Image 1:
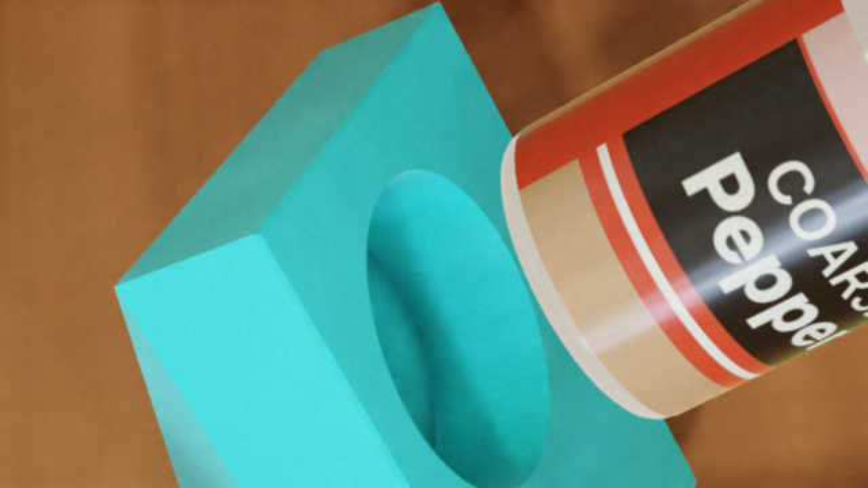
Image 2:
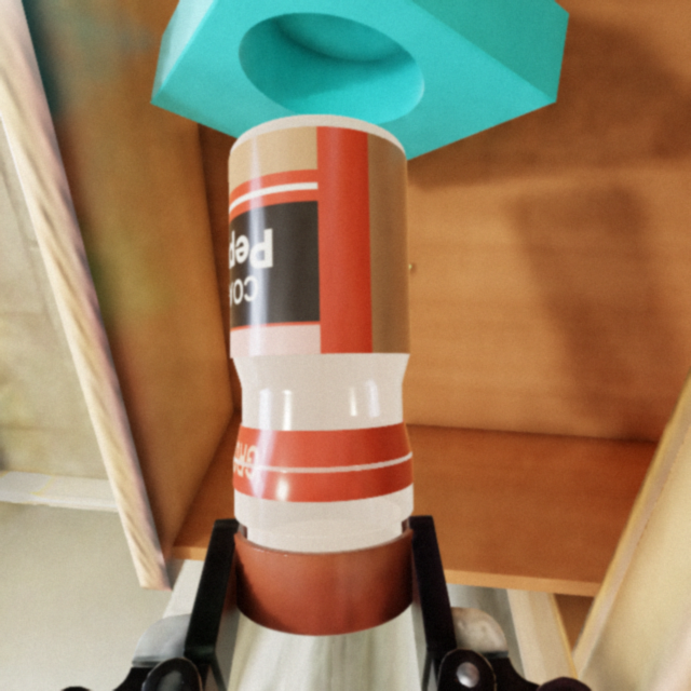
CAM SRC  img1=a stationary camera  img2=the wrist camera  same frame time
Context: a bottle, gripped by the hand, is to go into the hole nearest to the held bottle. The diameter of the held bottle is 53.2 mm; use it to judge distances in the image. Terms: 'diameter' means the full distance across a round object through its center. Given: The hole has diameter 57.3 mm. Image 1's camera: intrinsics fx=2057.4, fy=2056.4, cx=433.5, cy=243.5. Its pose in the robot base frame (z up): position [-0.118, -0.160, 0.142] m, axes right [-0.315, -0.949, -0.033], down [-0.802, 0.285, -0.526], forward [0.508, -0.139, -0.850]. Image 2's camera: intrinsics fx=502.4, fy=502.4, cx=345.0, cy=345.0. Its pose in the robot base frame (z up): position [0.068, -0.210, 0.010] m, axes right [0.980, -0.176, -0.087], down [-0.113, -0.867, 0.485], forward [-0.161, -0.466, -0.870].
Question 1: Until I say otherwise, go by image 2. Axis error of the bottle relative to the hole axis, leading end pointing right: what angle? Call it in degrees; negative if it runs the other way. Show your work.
Leading end at (318, 153)
50 mm back along its center line: (321, 317)
If it were straight, that would be at (291, 315)
The difference has a component of 29.6 px right
At about 3.35 px/mm, that's 29.6 / 3.35 = 8.8 mm
Its back end leans asin(8.8 / 50) = 10° that way, so its leading end points left
=> -10

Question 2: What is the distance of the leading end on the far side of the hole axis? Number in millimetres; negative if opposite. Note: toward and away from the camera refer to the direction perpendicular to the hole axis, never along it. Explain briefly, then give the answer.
Image 2: leading end at (318, 153), hole at (331, 78)
Image 1: leading end at (581, 281), hole at (463, 328)
Let g be the gap along the axis, d the offset away from image 2's camera, and s the offset to the right in image 2
s ≈ -0.3 mm
In image 2 it looks 20.4 mm out along the axis: 0.87 g + 0.49 d = 20.4
In image 1 it looks -1.3 mm across the axis (down is positive): 0.65 d - 0.76 s = -1.3
Solving: g = 24.8 mm, d = -2.4 mm
=> -2.4

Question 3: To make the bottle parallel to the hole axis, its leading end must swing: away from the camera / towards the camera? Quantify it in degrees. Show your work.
If it were straight, the bottle would be seen about 68° from end-on
It's seen about 66° from end-on
Its back end leans 68 - 66 = 2° towards the camera, so its leading end points away from the camera
=> towards, 2°
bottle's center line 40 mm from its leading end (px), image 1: (794, 169)
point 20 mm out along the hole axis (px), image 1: (563, 295)
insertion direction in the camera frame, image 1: [-0.83, 0.30, 0.47]
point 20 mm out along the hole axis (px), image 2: (321, 141)
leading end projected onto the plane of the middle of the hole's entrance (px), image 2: (331, 74)
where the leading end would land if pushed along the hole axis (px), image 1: (455, 323)

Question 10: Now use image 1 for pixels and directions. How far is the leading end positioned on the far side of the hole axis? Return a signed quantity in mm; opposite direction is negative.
-2.0
